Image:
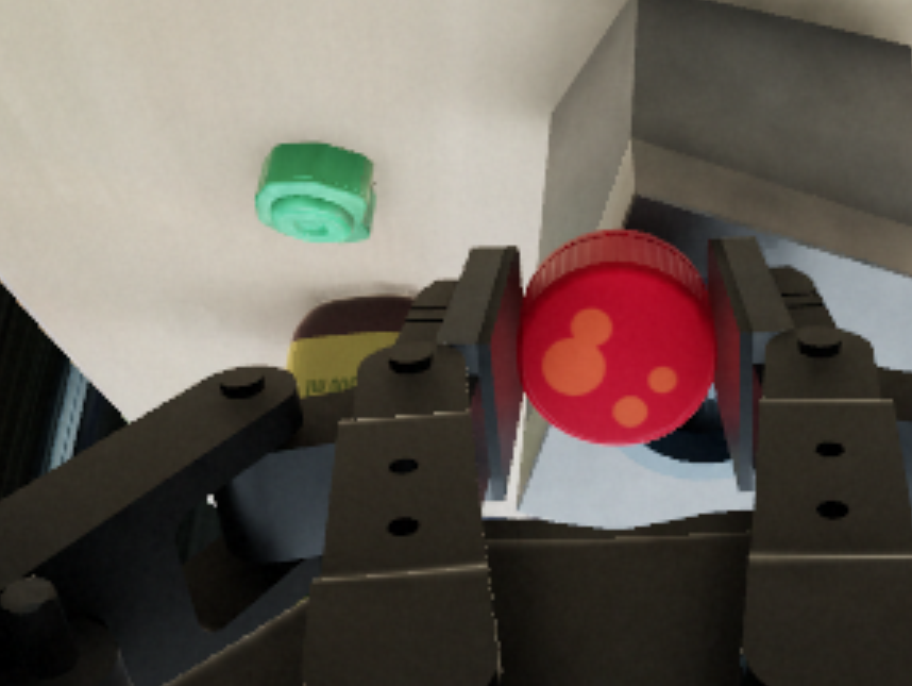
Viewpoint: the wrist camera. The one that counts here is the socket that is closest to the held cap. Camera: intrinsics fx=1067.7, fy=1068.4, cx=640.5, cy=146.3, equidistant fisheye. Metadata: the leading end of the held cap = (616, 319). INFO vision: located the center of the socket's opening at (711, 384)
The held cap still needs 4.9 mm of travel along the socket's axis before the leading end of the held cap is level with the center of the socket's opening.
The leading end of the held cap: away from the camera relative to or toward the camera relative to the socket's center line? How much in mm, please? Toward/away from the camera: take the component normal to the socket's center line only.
16.9 mm toward
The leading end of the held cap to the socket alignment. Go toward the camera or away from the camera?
Away
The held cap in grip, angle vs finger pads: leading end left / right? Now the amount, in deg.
0°
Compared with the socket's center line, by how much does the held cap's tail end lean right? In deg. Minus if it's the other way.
1
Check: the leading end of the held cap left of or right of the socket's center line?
Left
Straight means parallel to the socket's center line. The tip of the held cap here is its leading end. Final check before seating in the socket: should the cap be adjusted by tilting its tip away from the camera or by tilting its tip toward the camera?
It should be adjusted by tilting its tip 7° toward the camera.
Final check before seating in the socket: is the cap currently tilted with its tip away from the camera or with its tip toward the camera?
It is tilted with its tip 7° away from the camera.
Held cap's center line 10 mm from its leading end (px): (617, 344)
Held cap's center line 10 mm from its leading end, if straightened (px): (617, 352)
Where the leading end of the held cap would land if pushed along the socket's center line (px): (615, 304)
